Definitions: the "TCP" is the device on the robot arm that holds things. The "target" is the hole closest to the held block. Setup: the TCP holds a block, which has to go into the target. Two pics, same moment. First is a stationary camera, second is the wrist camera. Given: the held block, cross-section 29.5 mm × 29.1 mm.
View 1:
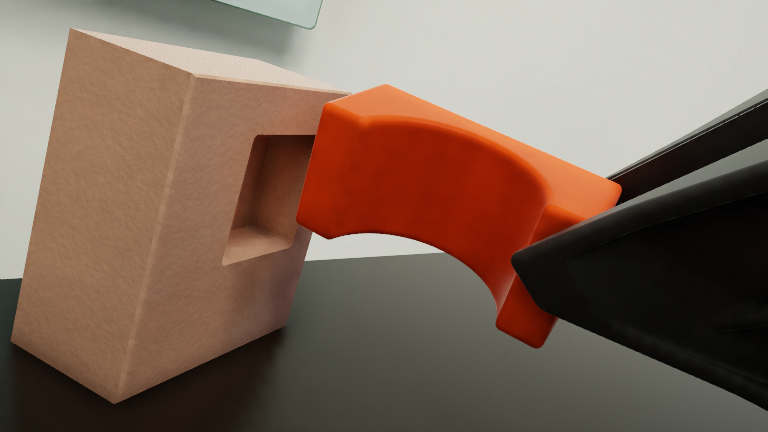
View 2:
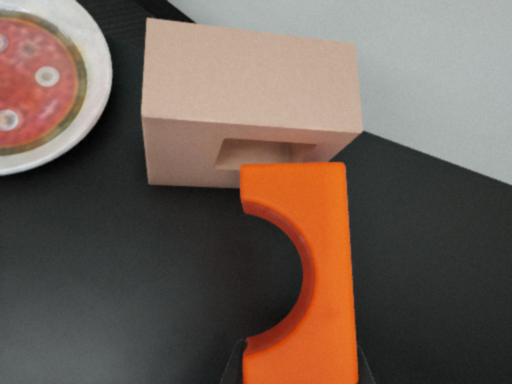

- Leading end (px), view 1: (339, 149)
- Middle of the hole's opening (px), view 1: (275, 196)
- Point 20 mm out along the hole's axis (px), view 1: (347, 227)
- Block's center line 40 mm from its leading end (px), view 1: (495, 224)
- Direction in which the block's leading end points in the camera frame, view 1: [-0.85, -0.43, 0.30]
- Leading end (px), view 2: (288, 173)
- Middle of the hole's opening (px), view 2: (261, 157)
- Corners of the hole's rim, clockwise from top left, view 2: (224, 137), (318, 144), (290, 172), (212, 168)
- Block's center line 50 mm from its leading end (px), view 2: (294, 344)
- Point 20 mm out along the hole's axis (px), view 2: (262, 214)
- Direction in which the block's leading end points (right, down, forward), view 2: [-0.02, -0.98, 0.18]
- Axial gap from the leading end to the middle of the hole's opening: 10.3 mm
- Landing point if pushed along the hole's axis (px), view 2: (287, 142)
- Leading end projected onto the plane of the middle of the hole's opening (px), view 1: (302, 135)
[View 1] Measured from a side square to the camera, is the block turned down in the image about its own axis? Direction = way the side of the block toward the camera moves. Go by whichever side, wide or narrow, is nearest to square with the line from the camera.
Yes
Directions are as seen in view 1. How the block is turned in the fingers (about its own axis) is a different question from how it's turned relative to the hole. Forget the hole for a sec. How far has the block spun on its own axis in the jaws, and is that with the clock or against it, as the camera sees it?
4.9 degrees with the clock
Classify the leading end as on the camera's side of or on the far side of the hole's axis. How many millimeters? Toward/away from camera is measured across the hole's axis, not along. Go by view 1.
Far side, 1.4 mm
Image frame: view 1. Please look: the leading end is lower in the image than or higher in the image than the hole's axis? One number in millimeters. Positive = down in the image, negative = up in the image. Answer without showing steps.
-15.8
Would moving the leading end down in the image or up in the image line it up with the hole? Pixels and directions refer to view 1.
Down
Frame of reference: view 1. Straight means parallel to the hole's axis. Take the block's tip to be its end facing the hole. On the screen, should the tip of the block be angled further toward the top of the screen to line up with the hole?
No
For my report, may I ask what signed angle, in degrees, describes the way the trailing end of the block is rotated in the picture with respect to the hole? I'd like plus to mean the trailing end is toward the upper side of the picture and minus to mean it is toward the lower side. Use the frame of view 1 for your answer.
-4.0°
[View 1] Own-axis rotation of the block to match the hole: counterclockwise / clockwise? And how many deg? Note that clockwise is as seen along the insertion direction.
Clockwise, 12.5°
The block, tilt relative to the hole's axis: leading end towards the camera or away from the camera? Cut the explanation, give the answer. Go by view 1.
Towards
